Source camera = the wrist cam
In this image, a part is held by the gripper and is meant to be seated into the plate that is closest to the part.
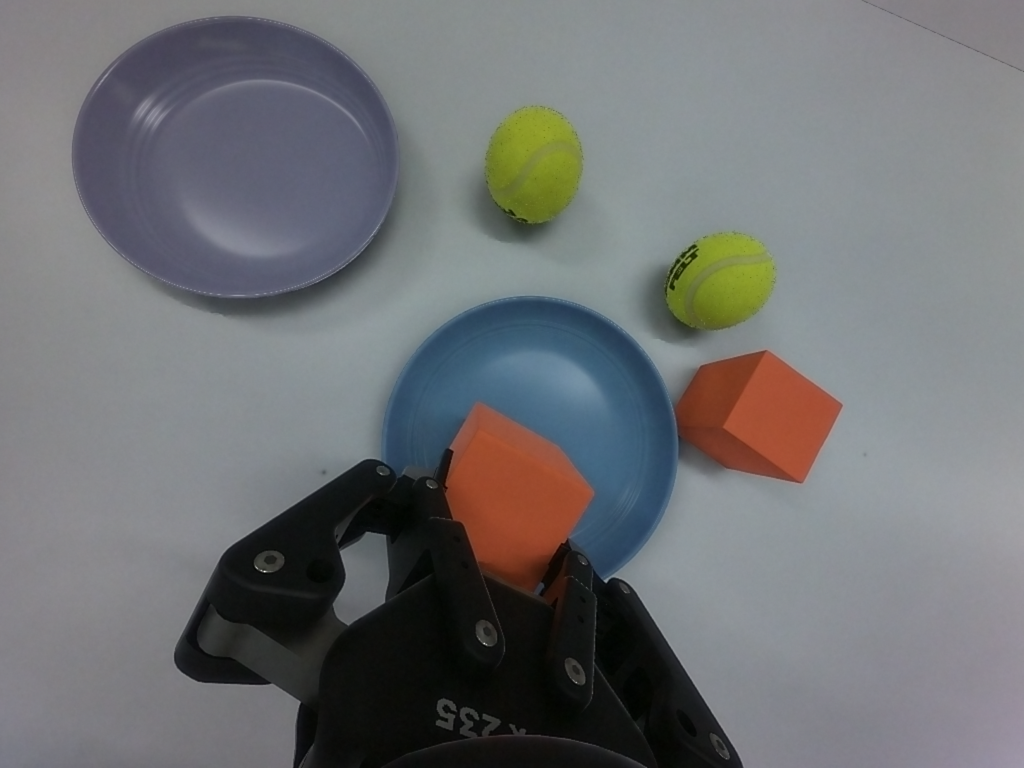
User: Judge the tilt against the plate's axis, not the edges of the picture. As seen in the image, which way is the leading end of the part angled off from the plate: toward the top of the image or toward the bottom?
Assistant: top

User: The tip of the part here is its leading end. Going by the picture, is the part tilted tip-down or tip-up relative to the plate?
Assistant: tip-up

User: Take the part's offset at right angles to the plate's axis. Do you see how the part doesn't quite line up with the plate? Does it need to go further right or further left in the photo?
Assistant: It needs to go further right.

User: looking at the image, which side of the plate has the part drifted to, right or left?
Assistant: left

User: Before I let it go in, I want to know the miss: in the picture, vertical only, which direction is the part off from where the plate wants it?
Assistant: Down

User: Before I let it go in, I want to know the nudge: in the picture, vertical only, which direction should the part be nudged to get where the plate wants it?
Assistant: Up
